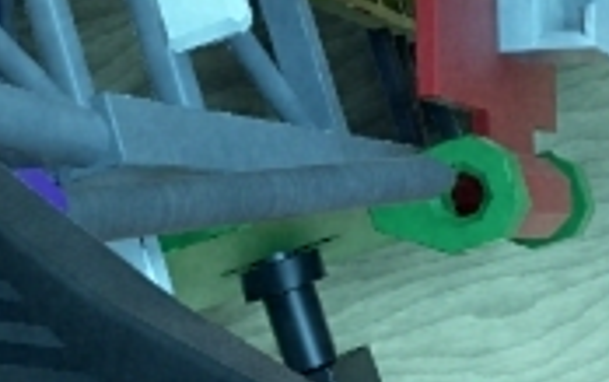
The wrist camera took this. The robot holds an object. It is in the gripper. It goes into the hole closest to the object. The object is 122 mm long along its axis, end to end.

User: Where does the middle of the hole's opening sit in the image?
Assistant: [459, 194]
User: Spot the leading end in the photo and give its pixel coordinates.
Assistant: [450, 175]
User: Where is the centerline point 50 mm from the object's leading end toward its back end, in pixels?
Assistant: [222, 199]
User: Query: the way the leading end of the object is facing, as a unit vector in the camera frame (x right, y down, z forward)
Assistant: [0.52, -0.06, 0.85]
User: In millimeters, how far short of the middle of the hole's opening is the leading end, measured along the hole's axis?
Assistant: Unclear when looking along the axis: about 4 to 32 mm. A side view would help.
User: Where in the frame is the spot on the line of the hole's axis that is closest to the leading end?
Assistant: [426, 191]
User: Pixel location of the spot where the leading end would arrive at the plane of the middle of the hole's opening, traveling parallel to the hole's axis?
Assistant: [481, 178]
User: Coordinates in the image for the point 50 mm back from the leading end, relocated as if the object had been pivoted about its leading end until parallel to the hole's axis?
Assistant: [342, 161]
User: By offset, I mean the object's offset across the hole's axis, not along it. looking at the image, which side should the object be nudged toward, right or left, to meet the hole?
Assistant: left
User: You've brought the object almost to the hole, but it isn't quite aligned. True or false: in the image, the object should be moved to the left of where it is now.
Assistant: True
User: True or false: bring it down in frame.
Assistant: True
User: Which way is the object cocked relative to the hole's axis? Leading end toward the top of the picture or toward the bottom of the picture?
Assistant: up
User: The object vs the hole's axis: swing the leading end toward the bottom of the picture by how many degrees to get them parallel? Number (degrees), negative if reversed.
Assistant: 5
